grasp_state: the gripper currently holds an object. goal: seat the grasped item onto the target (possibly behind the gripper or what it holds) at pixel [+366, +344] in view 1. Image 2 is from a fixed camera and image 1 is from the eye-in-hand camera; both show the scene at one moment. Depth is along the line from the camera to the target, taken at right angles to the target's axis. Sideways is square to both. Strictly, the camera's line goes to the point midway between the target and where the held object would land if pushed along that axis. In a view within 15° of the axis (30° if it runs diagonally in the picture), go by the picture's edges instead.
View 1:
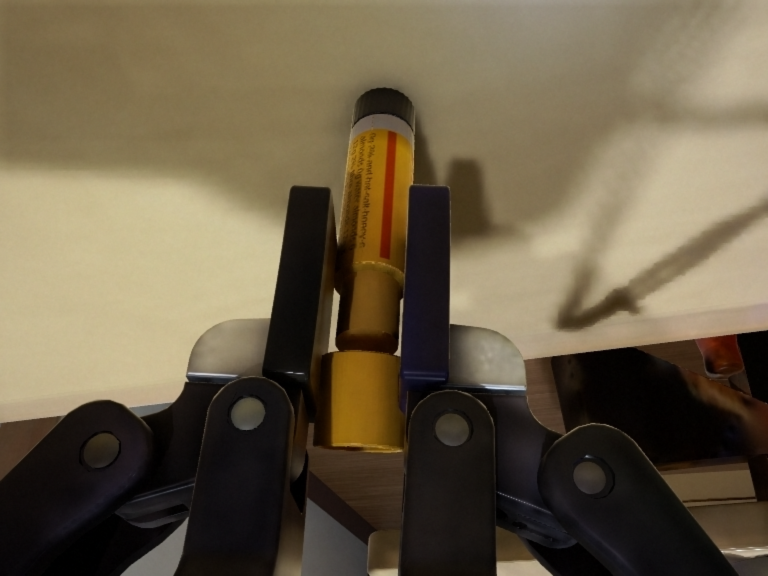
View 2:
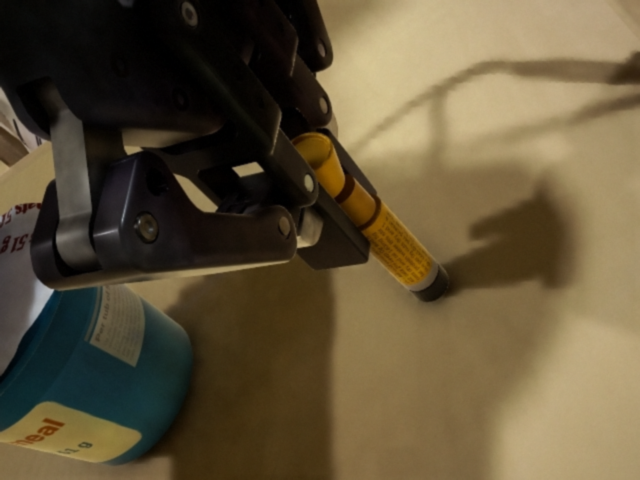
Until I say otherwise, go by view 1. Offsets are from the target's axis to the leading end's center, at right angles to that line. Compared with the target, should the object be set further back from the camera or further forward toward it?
Further back
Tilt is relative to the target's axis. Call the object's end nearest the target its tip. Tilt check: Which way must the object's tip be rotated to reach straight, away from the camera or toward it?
The tip must be rotated 19° away from the camera.
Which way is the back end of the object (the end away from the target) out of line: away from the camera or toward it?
Away from the camera
